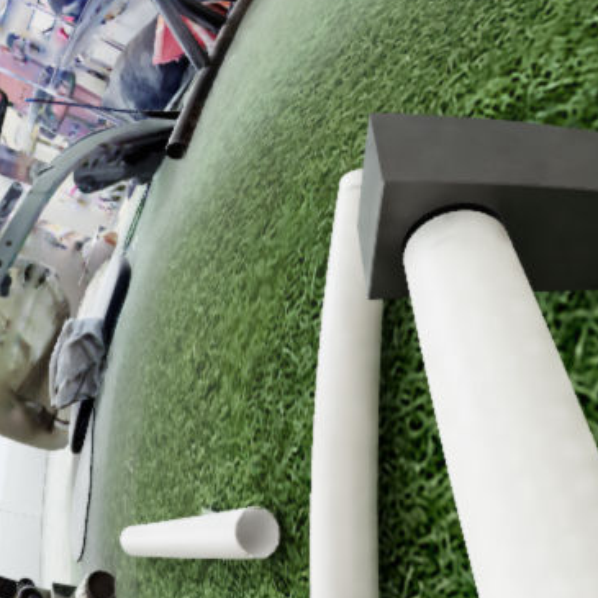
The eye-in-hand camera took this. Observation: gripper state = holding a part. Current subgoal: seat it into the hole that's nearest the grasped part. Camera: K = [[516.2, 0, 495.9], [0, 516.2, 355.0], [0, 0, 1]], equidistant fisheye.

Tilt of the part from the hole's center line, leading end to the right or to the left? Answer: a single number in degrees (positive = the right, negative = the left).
0

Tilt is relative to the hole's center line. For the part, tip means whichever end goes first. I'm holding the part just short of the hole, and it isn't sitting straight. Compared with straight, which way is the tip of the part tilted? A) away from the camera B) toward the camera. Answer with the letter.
A

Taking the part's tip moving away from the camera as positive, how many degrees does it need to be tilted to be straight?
-6°

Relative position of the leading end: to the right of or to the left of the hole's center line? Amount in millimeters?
Left, 0.1 mm
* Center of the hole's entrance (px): (454, 244)
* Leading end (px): (457, 253)
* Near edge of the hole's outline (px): (442, 206)
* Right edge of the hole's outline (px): (506, 228)
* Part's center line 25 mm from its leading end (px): (477, 319)
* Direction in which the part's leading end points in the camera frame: [-0.25, -0.77, 0.59]
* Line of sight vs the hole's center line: 47 deg
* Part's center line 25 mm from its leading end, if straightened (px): (480, 325)
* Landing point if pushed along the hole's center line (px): (453, 243)
